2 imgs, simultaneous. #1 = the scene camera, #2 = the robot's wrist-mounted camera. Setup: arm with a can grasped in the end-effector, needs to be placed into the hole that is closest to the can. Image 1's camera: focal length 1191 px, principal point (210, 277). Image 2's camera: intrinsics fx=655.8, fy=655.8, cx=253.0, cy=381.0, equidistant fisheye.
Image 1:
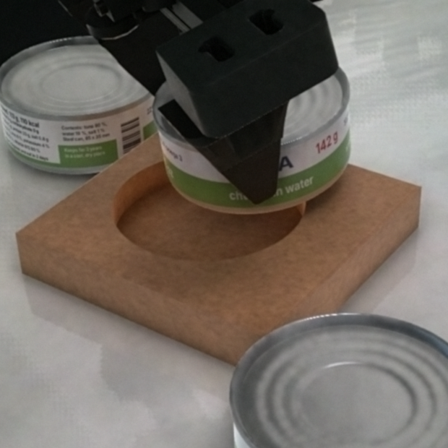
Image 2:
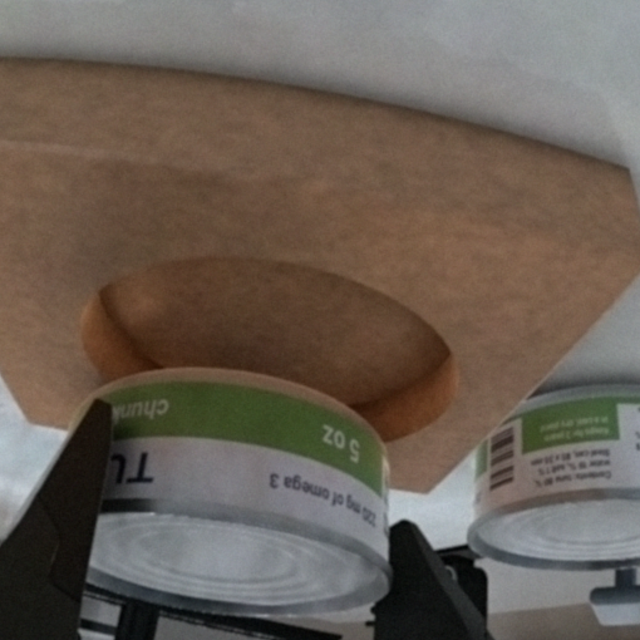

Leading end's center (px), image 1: (258, 161)
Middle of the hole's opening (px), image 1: (208, 203)
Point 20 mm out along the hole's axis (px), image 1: (206, 164)
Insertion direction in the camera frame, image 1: [0.04, 0.80, 0.60]
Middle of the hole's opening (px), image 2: (265, 376)
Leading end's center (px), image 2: (229, 449)
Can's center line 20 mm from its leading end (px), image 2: (219, 520)
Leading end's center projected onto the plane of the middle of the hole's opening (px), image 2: (233, 425)
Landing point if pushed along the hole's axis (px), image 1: (259, 174)
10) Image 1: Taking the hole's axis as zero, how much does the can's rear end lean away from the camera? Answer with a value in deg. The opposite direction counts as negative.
-3
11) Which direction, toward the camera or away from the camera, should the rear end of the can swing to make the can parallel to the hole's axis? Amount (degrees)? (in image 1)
3° away
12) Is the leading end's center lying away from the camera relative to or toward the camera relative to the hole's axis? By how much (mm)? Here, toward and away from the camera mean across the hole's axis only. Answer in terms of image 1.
22 mm away
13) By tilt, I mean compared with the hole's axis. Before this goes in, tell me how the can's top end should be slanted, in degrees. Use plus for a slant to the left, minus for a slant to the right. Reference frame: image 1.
-5°
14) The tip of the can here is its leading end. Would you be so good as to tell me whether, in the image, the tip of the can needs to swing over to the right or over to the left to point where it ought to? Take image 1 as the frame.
It needs to swing 5° over to the left.
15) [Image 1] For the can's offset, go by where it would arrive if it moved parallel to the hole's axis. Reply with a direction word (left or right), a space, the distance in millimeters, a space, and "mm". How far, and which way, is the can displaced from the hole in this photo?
right 23 mm
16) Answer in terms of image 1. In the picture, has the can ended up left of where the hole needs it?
No
